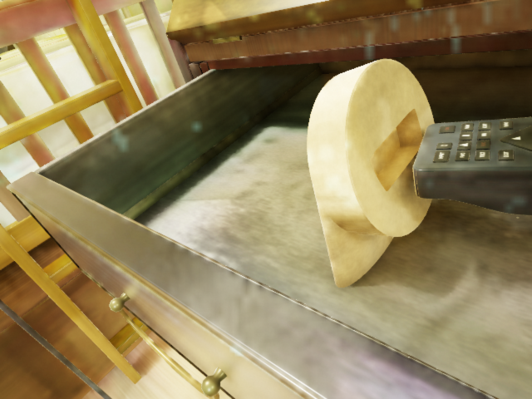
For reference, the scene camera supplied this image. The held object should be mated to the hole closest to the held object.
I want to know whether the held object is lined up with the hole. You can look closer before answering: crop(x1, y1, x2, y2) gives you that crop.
crop(312, 50, 532, 270)
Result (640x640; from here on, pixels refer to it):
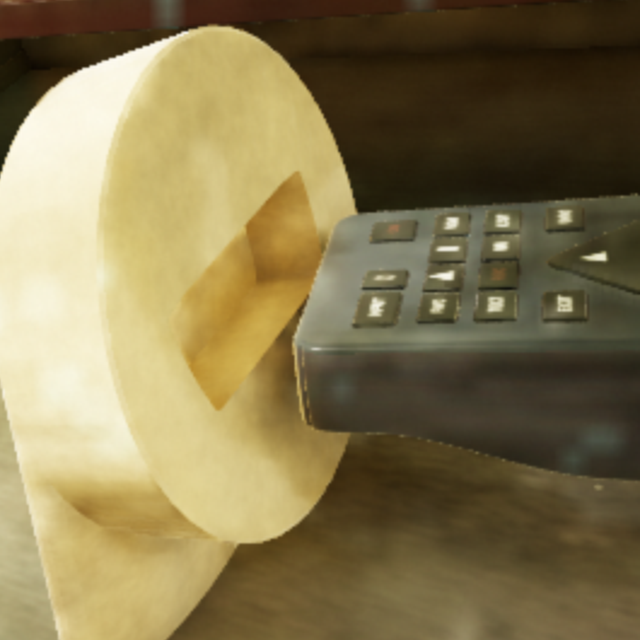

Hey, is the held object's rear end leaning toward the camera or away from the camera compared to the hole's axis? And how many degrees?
Away, 16 degrees

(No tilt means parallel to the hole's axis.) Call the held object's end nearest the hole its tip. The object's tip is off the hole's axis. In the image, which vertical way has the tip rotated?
Up

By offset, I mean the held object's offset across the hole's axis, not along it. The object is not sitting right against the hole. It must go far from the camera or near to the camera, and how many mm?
Near to the camera, by 6 mm.

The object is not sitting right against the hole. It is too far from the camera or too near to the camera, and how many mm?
Too far from the camera, by 6 mm.

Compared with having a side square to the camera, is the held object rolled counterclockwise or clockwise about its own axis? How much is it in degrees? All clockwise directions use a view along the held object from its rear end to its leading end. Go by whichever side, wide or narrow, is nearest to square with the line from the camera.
Counterclockwise, 29 degrees

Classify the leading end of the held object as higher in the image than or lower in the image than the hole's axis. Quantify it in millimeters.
Lower, 7 mm

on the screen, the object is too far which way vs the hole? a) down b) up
a

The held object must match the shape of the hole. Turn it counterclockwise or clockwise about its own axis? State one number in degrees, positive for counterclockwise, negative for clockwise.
2

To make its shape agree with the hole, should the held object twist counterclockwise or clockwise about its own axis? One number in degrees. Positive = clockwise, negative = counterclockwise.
-2
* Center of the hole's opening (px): [256, 287]
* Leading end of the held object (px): [316, 319]
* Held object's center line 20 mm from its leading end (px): [444, 316]
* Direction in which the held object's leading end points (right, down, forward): [-0.83, -0.04, 0.56]
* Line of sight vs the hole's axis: 62 degrees
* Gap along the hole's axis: 8 mm
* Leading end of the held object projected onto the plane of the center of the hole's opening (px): [276, 323]
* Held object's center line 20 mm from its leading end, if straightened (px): [436, 307]
